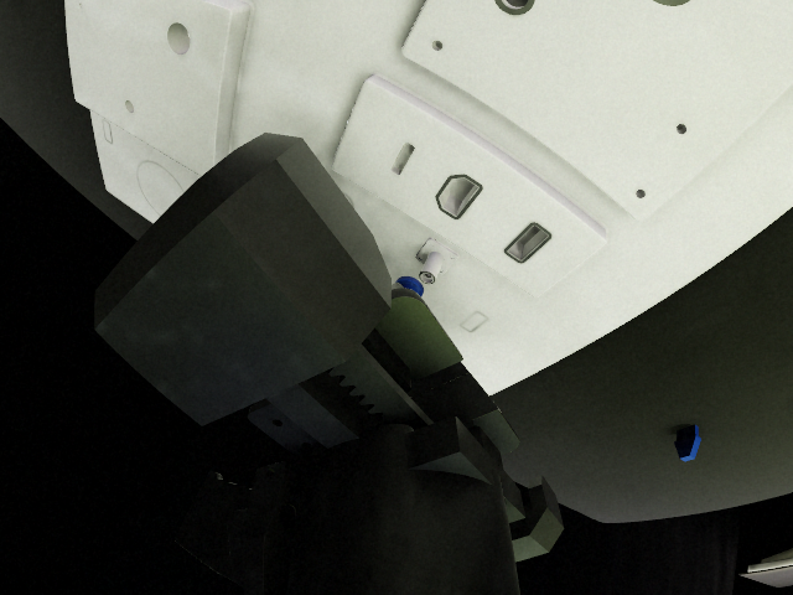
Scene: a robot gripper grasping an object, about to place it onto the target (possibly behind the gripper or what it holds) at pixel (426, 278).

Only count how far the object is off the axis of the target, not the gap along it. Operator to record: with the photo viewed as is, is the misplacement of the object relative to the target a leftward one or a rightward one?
Leftward
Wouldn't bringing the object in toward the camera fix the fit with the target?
Yes
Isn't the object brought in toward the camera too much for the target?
No
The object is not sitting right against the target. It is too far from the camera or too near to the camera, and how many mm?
Too far from the camera, by 4.4 mm.
